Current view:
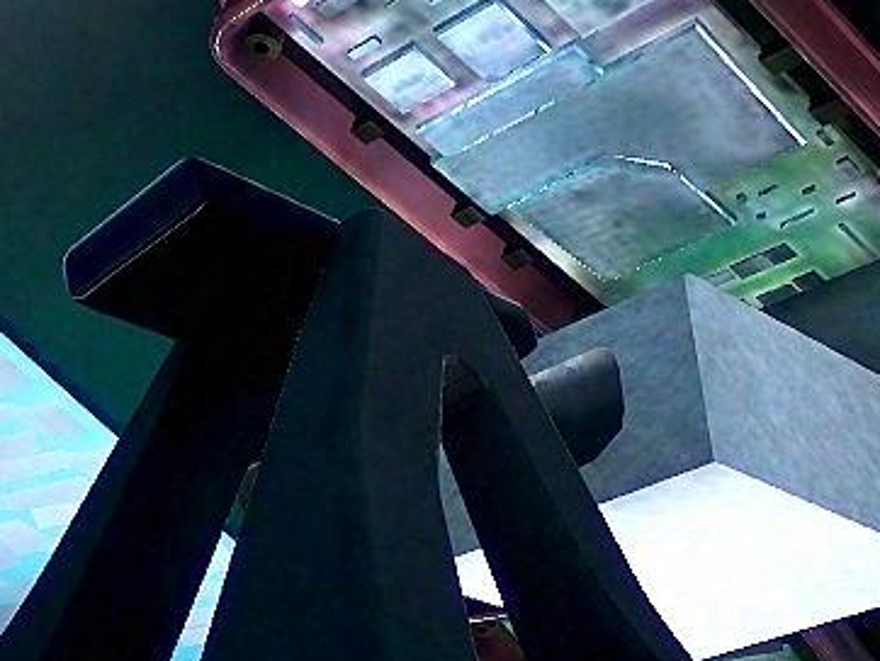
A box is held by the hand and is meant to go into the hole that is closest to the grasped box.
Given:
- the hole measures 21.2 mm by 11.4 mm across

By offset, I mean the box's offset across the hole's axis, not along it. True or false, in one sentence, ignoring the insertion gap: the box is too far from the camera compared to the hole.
False, it is not too far from the camera.
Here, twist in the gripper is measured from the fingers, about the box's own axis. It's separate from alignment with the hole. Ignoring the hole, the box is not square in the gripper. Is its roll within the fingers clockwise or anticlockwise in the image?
Anticlockwise
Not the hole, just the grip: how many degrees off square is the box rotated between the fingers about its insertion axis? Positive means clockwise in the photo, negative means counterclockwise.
-6°
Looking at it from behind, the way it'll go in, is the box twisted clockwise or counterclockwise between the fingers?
counterclockwise
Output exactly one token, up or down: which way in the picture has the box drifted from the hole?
up
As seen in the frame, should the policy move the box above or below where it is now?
Below
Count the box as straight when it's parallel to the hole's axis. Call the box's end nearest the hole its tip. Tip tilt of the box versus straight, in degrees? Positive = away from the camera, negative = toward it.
+5°
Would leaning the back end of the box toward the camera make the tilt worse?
Yes
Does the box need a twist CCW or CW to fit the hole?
It needs a 12° twist CW.
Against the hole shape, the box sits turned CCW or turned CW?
CCW
